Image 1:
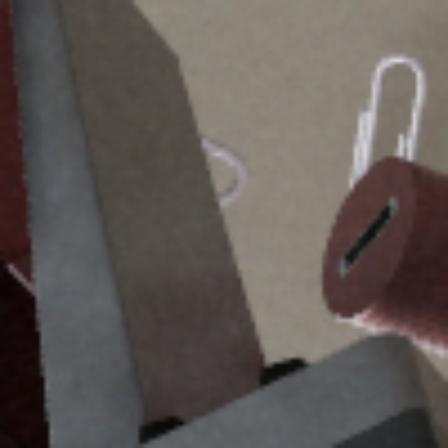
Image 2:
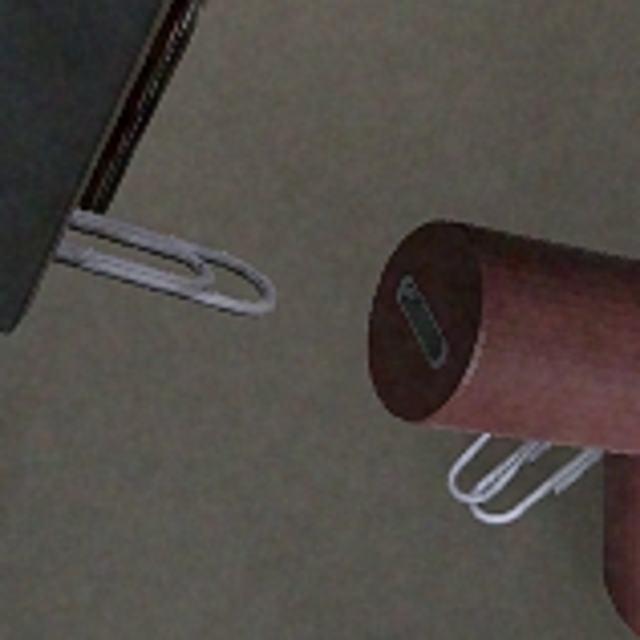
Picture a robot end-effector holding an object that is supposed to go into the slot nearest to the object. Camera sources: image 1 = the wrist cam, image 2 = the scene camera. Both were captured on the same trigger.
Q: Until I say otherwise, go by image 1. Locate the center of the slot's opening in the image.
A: (367, 237)

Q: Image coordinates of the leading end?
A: (241, 192)

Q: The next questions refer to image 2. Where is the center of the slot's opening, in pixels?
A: (421, 321)

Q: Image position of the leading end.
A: (276, 296)

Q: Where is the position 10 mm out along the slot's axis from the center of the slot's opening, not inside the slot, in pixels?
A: (320, 303)

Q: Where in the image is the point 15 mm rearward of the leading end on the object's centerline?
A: (106, 246)

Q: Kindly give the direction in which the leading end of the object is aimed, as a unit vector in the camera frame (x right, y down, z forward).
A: [0.90, 0.23, 0.36]

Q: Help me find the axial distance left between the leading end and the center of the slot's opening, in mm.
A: 14.3 mm

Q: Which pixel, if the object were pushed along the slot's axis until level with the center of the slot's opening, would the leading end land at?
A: (423, 322)

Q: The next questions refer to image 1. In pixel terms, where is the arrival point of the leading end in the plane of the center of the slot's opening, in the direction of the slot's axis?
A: (365, 239)

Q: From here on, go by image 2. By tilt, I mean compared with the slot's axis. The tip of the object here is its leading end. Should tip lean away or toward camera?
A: away

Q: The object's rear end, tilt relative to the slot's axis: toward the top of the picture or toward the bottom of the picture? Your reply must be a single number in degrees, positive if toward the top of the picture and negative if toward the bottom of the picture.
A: 6.1

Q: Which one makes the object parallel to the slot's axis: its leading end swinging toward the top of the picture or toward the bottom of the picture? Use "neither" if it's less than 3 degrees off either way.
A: up

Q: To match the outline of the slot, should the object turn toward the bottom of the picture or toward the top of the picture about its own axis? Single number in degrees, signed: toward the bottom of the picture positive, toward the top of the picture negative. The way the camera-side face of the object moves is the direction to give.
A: 3.2
